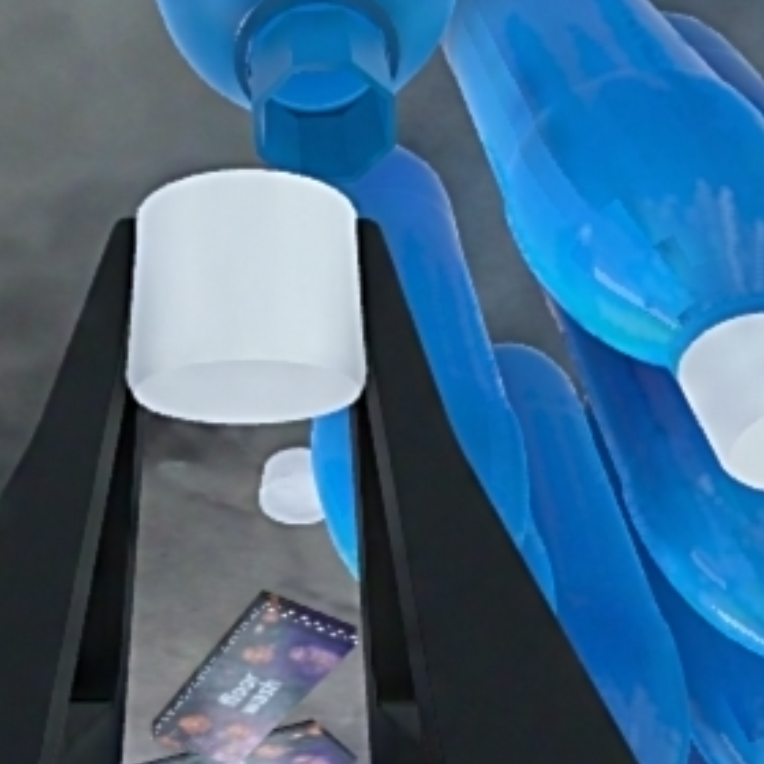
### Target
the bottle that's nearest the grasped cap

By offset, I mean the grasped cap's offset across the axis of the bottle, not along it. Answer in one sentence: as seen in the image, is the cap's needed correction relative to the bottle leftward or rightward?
Its needed correction is rightward.

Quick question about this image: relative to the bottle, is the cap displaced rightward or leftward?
It's displaced leftward.

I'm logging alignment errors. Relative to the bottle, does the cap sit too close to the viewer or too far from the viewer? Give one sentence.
It sits too close to the viewer.

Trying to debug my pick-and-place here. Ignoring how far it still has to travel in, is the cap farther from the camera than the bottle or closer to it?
Closer

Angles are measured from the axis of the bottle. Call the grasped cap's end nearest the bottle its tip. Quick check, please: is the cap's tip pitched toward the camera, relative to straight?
Yes

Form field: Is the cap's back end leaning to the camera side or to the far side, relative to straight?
The back end leans 26° to the far side.

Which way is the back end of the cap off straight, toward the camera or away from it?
Away from the camera, by 26°.
